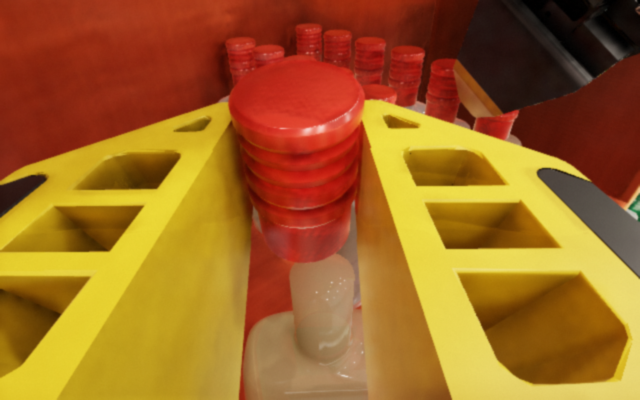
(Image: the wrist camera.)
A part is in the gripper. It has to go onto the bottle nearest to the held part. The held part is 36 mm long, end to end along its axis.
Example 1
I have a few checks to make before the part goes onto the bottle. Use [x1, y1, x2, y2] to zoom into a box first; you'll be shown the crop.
[70, 10, 430, 370]
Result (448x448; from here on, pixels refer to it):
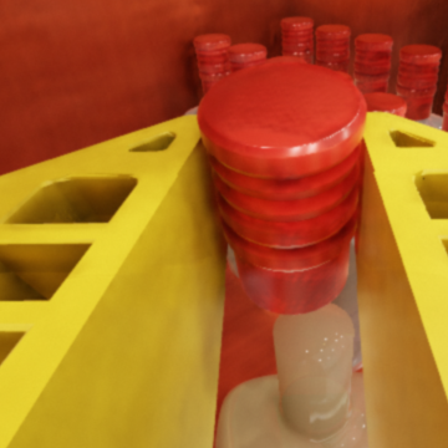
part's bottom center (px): (293, 270)
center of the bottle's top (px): (313, 329)
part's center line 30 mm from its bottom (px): (284, 140)
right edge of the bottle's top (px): (354, 327)
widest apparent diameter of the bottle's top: 81 px
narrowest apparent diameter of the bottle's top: 63 px
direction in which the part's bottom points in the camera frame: [0.02, 0.67, 0.74]
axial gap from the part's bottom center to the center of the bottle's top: 21.0 mm
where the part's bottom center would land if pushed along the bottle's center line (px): (298, 339)
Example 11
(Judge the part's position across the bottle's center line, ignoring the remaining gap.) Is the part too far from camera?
No
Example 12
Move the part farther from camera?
Yes
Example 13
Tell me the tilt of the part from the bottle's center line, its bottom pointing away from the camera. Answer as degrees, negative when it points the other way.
10
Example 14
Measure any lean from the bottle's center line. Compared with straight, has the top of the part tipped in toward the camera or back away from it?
It has tipped 10 degrees in toward the camera.
